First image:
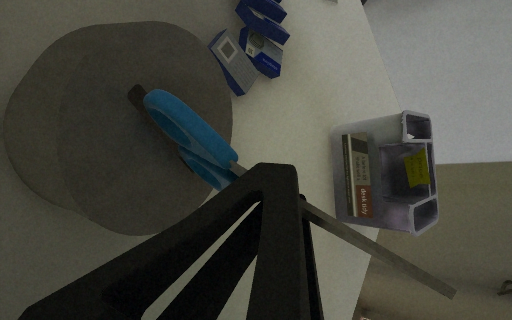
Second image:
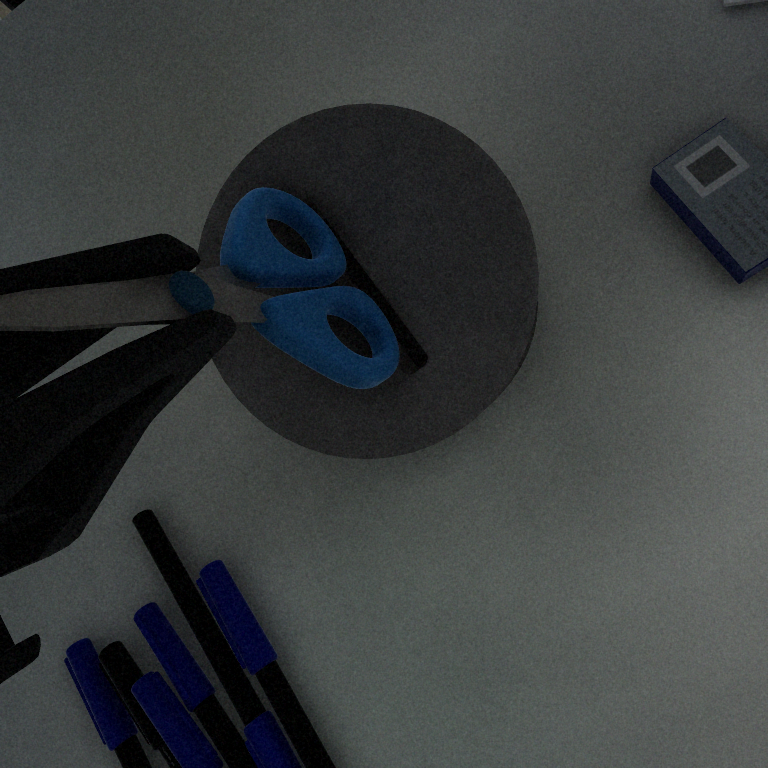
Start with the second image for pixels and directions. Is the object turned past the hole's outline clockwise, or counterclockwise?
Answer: clockwise
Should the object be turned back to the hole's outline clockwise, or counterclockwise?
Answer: counterclockwise
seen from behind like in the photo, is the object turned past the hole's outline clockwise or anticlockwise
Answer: clockwise
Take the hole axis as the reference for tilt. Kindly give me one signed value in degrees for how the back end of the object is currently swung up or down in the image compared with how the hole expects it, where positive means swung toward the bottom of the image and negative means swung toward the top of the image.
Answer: +5°
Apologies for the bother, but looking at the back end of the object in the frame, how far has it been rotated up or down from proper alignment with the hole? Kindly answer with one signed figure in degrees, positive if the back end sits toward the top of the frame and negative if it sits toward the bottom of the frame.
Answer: -5°
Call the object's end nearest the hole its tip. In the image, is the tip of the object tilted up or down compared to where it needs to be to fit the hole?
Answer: up
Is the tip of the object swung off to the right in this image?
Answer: Yes.
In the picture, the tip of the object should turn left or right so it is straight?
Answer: left
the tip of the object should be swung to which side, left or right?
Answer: left
